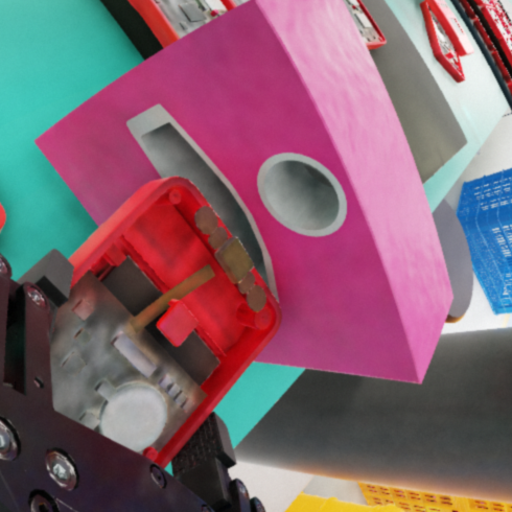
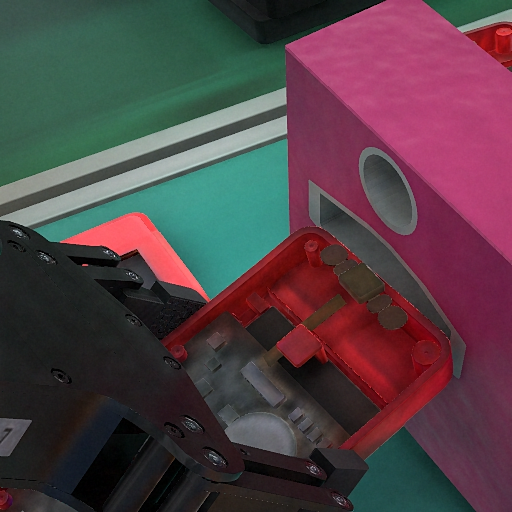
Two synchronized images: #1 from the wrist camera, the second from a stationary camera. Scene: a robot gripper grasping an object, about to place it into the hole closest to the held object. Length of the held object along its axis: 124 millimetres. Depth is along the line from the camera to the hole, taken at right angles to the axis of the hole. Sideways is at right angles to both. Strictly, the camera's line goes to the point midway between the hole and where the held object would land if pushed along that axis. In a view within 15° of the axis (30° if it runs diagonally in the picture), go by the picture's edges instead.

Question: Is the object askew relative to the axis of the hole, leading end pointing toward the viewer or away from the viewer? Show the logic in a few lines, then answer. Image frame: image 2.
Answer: If it were straight, the object would be seen about 66° from end-on
It's seen about 74° from end-on
Its back end leans 74 - 66 = 8° away from the viewer, so its leading end points toward the viewer
Answer: toward

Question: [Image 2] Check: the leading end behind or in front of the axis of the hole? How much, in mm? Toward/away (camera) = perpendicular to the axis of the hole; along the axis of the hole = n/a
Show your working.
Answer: Image 2: leading end at x=385, y=287, hole at x=381, y=267
Image 1: leading end at x=232, y=247, hole at x=215, y=211
Let g be the gap along the axis, d the offset away from image 2's camera, and s the offset downward in image 2
s ≈ 5.5 mm
In image 2 it looks 1.7 mm out along the axis: 0.91 g + 0.41 d = 1.7
In image 1 it looks 11.1 mm across the axis (right is positive): -0.82 d + 0.57 s = 11.1
Solving: g = 6.2 mm, d = -9.7 mm
Answer: in front, 9.7 mm

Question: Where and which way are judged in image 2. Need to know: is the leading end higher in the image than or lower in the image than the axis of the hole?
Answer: lower

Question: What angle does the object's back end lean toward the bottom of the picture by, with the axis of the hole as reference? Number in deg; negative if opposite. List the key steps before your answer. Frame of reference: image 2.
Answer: Leading end at x=385, y=287
50 mm back along its center line: x=250, y=401
If it were straight, that would be at x=234, y=369
The difference has a component of 35.6 px toward the bottom of the picture
At about 3.72 px/mm, that's 35.6 / 3.72 = 9.6 mm
Its back end leans asin(9.6 / 50) = 11° that way, so its leading end points toward the top of the picture
Answer: 11
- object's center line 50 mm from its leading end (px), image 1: x=122, y=371
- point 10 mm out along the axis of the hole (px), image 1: x=197, y=230
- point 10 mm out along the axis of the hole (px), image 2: x=353, y=282
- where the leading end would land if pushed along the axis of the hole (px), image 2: x=402, y=277
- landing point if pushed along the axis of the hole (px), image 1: x=242, y=235

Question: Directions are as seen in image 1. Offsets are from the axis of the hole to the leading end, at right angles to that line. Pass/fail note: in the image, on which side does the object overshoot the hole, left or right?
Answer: Right

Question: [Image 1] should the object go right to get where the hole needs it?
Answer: no
